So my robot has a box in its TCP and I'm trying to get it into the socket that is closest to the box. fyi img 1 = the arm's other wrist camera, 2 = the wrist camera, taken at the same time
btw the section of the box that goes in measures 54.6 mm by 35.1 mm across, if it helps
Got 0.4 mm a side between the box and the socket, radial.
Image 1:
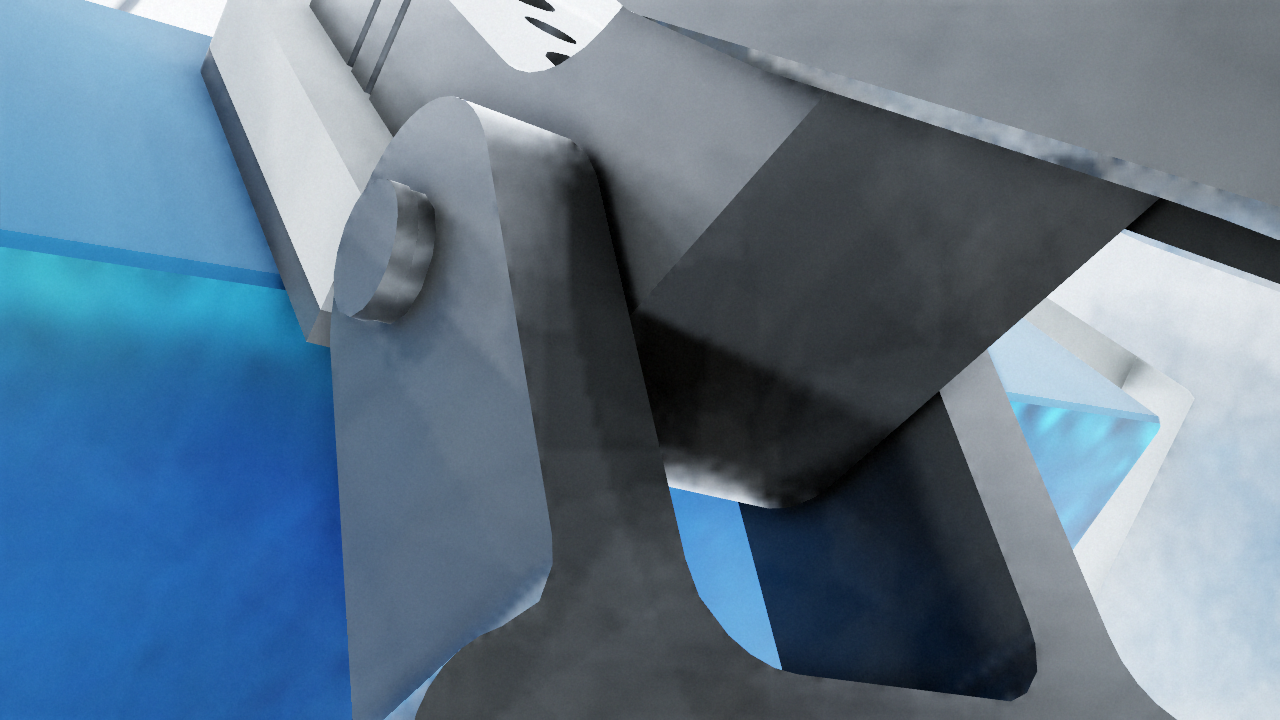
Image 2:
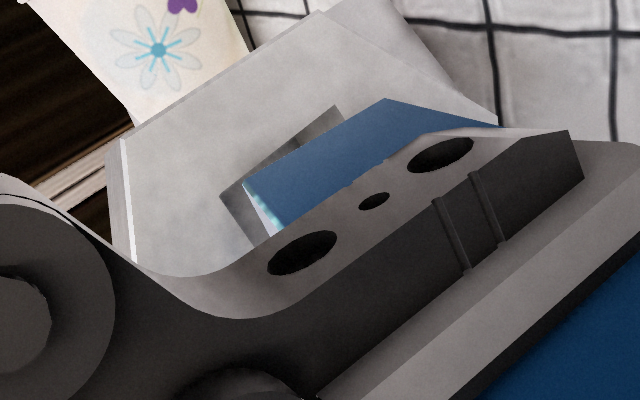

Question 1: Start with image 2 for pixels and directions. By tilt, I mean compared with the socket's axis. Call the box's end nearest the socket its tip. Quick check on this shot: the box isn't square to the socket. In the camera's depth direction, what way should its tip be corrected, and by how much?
Toward the camera, 5.2°
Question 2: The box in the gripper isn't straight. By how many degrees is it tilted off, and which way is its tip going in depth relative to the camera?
5.2°, tip away from the camera
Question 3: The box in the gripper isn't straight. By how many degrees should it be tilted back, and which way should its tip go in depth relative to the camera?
5.2°, tip toward the camera
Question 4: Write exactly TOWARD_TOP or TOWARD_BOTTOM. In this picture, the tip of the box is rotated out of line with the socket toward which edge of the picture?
TOWARD_TOP
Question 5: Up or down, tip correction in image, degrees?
Down 15.7°
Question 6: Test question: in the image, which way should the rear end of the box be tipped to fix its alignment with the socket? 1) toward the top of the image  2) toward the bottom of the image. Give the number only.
1
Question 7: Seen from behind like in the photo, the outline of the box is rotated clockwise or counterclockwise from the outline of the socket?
clockwise
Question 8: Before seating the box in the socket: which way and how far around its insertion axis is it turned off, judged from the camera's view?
clockwise 5.0°
